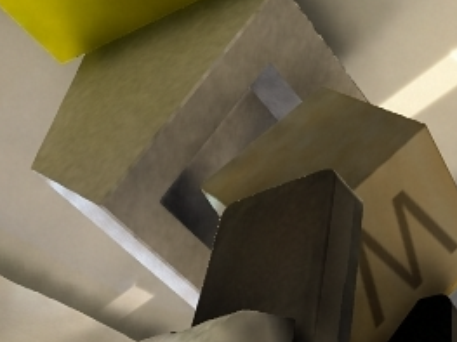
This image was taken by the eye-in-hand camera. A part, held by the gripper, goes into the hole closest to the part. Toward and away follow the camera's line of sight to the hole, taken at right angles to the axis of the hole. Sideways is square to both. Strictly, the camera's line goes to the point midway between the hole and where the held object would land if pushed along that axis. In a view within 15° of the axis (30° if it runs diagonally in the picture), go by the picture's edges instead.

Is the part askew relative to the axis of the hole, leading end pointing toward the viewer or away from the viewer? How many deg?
7° away
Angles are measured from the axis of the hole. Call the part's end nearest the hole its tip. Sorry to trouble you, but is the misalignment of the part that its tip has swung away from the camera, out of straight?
Yes
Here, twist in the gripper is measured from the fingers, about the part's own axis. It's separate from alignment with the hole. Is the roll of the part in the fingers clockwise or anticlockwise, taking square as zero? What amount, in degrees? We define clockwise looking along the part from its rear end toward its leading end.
10° clockwise
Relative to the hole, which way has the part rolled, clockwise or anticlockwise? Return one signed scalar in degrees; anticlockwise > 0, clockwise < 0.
-9
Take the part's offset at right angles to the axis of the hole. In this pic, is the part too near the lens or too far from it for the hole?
Too near
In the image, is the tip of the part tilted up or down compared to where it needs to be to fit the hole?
up
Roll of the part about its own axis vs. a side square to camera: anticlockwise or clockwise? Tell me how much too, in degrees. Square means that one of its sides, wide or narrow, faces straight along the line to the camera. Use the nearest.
20° clockwise
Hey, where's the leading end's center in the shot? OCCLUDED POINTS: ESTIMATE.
(298, 192)
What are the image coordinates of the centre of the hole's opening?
(266, 181)
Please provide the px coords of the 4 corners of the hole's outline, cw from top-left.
(269, 59), (353, 165), (263, 299), (158, 201)
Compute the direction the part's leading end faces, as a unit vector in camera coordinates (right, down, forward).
[-0.53, -0.17, 0.83]
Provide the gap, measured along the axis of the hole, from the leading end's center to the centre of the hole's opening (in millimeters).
13
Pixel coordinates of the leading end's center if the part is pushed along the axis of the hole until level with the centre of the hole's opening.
(255, 176)
